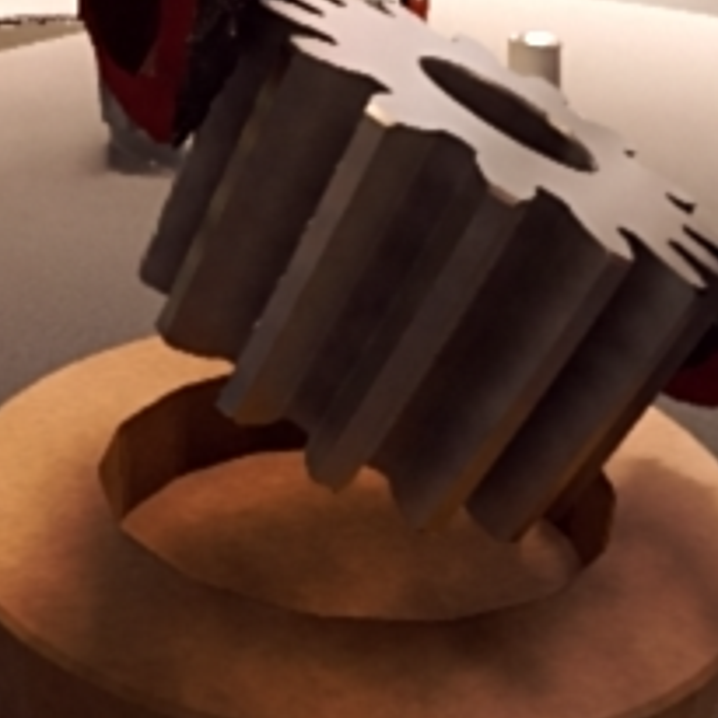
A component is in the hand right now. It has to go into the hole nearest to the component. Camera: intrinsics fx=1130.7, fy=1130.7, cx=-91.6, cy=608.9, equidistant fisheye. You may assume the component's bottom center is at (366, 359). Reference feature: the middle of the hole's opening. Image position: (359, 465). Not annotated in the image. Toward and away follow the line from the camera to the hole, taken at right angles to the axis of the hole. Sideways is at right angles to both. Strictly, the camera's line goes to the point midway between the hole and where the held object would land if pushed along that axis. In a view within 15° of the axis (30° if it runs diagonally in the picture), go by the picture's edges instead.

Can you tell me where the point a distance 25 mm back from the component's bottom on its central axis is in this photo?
(508, 113)
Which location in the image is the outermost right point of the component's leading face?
(568, 467)
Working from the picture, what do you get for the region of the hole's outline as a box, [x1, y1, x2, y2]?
[98, 363, 614, 620]
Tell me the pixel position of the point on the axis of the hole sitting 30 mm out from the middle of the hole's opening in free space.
(369, 133)
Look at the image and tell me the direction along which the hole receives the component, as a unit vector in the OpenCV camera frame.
[0.14, 0.82, 0.56]
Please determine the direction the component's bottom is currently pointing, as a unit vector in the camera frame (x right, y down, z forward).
[-0.23, 0.63, 0.75]
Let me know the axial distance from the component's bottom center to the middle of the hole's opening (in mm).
10.6 mm
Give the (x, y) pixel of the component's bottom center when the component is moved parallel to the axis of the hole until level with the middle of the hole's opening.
(360, 469)
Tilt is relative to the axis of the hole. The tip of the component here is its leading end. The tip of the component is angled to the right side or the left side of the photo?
It is angled to the left side.
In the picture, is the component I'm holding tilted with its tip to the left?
Yes
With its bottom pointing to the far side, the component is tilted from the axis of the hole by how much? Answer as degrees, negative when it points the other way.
7.3
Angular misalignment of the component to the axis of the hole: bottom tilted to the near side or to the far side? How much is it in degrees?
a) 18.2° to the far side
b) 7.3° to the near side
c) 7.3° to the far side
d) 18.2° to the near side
c
